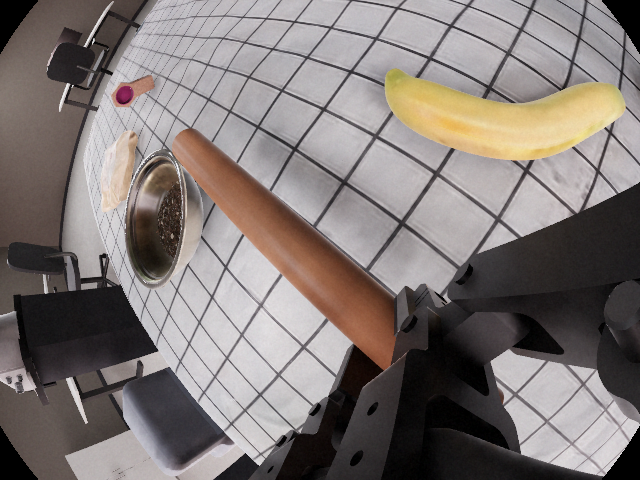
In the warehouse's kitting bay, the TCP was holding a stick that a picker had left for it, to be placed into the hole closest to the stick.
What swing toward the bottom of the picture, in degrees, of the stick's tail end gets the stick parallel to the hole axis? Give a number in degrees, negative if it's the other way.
-1
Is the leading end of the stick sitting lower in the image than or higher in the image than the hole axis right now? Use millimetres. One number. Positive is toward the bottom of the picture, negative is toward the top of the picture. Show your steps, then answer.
Leading end at (187, 144), hole at (124, 95)
Gap along the axis ≈ 264.0 mm
Pushed straight in, it lands at (121, 93)
Its miss has a component of 3.4 px toward the top of the picture
Scale that way ≈ 0.57 px/mm
Offset = 3.4 / 0.57 = 6.0 mm
=> -6.0
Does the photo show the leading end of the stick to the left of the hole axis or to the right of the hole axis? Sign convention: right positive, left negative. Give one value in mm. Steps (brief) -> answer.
Leading end at (187, 144), hole at (124, 95)
Gap along the axis ≈ 264.0 mm
Pushed straight in, it lands at (121, 93)
Its miss has a component of 2.7 px left
Scale that way ≈ 0.65 px/mm
Offset = 2.7 / 0.65 = 4.2 mm
=> -4.2
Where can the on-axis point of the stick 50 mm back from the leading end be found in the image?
(217, 174)
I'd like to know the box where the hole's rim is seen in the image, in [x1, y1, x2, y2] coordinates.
[116, 86, 132, 104]
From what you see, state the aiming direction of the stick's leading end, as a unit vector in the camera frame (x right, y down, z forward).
[-0.71, -0.61, 0.36]
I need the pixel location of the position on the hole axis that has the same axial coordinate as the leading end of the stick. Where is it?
(194, 147)
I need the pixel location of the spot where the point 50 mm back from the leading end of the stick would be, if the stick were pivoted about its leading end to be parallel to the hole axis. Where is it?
(221, 169)
